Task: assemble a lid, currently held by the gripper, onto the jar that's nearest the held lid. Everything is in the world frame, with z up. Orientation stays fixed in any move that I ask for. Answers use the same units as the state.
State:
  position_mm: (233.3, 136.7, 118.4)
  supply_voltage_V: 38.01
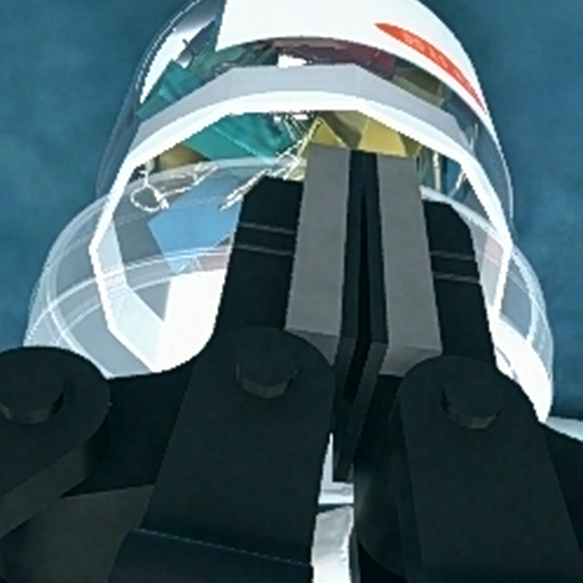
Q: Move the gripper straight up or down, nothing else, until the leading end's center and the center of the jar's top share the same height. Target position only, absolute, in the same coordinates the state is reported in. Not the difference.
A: (233.3, 136.7, 103.9)
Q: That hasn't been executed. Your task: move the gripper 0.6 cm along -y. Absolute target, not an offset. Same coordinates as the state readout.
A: (233.3, 130.7, 118.4)
